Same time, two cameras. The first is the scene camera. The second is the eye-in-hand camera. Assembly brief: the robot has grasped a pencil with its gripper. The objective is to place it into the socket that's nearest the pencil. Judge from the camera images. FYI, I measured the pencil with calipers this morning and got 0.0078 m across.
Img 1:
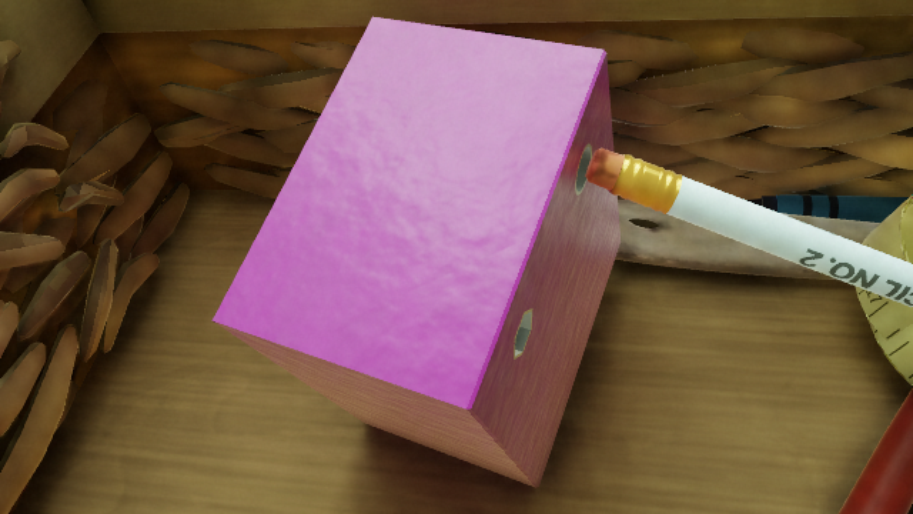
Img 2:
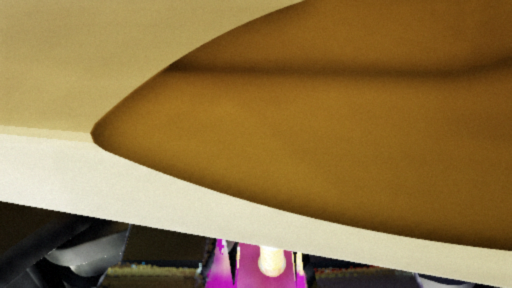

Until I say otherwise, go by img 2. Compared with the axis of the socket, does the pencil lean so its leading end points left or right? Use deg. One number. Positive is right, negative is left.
1.7
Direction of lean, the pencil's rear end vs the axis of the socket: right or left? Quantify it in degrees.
left, 1.7°
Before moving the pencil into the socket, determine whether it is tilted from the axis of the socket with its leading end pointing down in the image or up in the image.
down
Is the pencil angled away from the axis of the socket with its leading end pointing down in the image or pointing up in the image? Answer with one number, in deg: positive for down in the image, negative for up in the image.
21.6
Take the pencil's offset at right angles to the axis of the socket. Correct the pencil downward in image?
No
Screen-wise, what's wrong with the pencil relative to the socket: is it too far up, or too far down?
It's too far down on the screen.
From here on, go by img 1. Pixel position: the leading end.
(591, 163)
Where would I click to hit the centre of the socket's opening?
(583, 169)
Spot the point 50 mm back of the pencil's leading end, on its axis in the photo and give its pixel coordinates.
(845, 260)
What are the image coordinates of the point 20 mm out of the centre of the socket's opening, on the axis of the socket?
(691, 191)
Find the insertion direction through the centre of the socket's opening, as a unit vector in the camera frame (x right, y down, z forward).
[-0.90, -0.24, 0.36]
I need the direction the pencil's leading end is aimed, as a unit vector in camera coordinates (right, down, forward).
[-0.93, -0.36, 0.00]
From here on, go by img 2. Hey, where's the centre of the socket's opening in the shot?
(272, 262)
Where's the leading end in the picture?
(272, 270)
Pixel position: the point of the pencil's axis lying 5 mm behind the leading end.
(272, 261)
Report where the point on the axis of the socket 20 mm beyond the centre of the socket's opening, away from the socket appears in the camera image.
(272, 247)
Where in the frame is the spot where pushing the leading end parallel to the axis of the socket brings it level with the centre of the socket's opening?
(272, 271)
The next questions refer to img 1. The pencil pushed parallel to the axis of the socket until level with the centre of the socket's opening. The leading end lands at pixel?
(582, 161)
